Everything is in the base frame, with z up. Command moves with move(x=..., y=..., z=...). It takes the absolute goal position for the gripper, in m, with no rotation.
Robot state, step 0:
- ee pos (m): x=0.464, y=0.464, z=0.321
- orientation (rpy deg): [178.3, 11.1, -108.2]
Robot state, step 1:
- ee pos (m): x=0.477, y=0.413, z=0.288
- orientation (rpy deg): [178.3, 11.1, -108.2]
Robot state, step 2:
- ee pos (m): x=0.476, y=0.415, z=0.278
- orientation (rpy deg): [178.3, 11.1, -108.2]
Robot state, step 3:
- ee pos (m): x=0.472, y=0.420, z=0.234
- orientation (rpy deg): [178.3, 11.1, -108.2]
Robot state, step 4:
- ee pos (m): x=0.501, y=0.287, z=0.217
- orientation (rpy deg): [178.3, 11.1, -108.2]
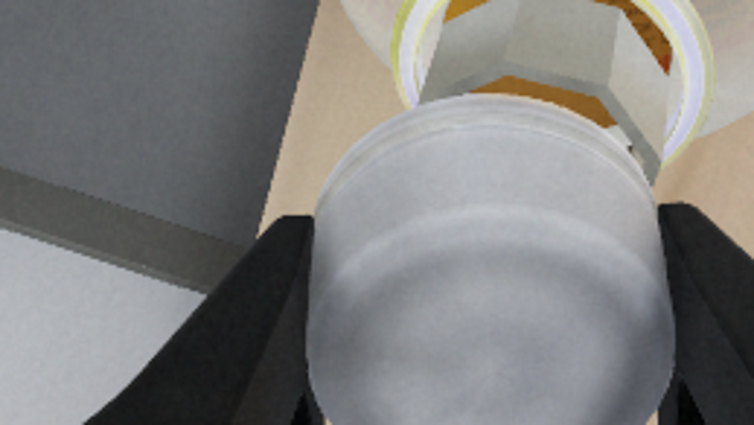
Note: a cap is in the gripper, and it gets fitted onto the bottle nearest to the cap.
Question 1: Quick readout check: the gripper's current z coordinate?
0.217
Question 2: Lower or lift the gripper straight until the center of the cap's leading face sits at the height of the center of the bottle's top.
move(x=0.501, y=0.287, z=0.207)
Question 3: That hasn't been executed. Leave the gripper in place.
move(x=0.501, y=0.287, z=0.217)
